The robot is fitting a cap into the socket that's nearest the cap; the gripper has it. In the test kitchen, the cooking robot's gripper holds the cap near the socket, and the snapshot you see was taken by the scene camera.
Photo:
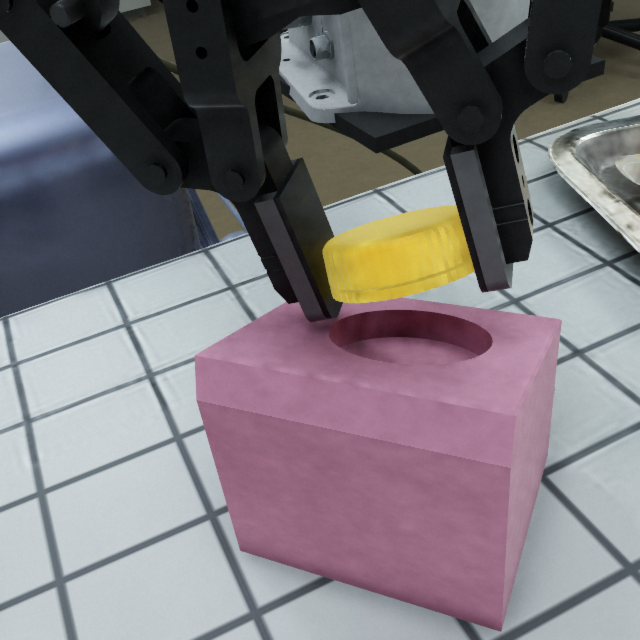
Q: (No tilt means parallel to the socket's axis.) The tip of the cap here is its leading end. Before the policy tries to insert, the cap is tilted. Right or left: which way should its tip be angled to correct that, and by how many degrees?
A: Left, 16 degrees
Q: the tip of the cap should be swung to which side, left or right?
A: left
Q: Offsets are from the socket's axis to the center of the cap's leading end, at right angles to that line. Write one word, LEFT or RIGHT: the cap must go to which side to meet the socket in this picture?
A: RIGHT
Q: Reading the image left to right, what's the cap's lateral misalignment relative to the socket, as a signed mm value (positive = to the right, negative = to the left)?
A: -1.1 mm
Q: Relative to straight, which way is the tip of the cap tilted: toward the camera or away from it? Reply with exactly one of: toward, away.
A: toward
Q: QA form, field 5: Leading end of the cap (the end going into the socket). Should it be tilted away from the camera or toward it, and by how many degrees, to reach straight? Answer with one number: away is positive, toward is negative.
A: 2°
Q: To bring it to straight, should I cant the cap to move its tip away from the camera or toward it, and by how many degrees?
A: Tip away from the camera, 2°
